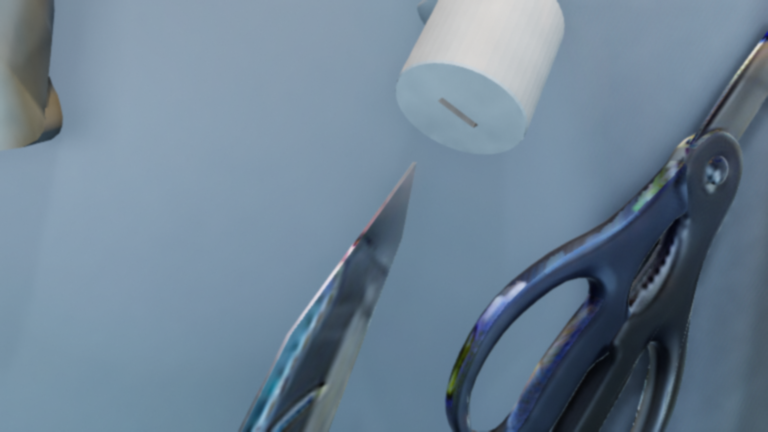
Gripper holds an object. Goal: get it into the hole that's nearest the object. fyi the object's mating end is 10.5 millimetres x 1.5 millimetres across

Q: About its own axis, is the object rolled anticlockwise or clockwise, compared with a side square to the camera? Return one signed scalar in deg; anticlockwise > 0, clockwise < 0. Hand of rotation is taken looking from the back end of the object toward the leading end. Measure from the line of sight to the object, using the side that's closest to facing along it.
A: -33.7
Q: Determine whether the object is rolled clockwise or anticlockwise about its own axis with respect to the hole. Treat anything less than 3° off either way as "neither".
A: Clockwise
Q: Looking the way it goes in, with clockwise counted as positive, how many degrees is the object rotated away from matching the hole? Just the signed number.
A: +12.9
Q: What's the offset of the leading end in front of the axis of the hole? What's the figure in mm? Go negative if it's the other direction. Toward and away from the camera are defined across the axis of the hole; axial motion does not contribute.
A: -0.6
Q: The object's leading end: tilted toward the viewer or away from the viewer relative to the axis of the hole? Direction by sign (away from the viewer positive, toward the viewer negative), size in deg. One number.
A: -4.4
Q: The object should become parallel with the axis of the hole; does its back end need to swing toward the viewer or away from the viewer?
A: Toward
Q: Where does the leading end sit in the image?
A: (414, 161)
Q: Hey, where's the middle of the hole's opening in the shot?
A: (458, 113)
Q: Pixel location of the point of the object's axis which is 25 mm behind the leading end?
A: (370, 262)
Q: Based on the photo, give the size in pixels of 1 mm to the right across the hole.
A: 4.3
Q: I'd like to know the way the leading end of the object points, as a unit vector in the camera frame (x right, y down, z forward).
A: [0.40, -0.87, 0.28]
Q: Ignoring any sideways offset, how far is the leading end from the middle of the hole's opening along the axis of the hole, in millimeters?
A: 16.1 mm
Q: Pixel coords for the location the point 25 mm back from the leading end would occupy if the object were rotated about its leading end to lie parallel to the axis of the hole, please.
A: (369, 259)
